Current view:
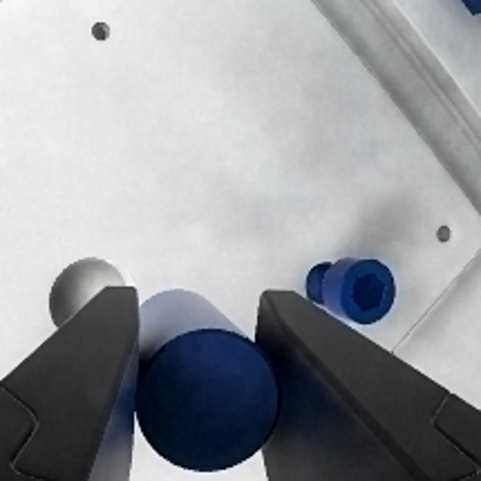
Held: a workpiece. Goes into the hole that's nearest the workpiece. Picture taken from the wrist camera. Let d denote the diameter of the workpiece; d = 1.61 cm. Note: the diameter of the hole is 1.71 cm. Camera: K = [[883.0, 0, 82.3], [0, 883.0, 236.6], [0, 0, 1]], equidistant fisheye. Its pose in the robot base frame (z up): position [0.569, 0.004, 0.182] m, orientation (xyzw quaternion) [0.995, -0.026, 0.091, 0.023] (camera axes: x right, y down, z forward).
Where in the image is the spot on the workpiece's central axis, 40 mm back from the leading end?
(201,386)
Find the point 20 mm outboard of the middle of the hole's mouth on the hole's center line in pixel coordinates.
(116,315)
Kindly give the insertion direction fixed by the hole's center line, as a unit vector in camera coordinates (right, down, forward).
[-0.18, -0.04, 0.98]
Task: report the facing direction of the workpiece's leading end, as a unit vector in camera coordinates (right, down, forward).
[0.03, -0.03, 1.00]
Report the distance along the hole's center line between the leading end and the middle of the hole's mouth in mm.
Hard to tell when looking along the axis: roughly 19 to 37 mm. A look from the side would help.
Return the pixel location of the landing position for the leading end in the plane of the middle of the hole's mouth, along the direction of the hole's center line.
(132,314)
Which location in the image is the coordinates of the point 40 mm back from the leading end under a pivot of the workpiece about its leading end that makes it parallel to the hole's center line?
(270,387)
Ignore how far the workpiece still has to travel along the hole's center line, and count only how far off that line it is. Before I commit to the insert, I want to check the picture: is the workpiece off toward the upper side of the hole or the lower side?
It's off toward the lower side in the picture.
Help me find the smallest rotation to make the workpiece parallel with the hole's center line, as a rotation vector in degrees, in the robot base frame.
[1, 12, 0]
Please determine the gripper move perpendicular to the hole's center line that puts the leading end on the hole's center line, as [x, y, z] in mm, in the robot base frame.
[-7.6, 3.0, 0.0]
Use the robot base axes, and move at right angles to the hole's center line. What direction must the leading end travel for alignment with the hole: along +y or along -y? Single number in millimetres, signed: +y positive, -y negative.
3.0
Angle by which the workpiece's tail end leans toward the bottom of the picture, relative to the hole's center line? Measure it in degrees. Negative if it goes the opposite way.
-1
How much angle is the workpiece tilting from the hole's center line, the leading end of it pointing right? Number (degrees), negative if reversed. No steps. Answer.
12
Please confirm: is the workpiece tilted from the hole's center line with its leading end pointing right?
Yes
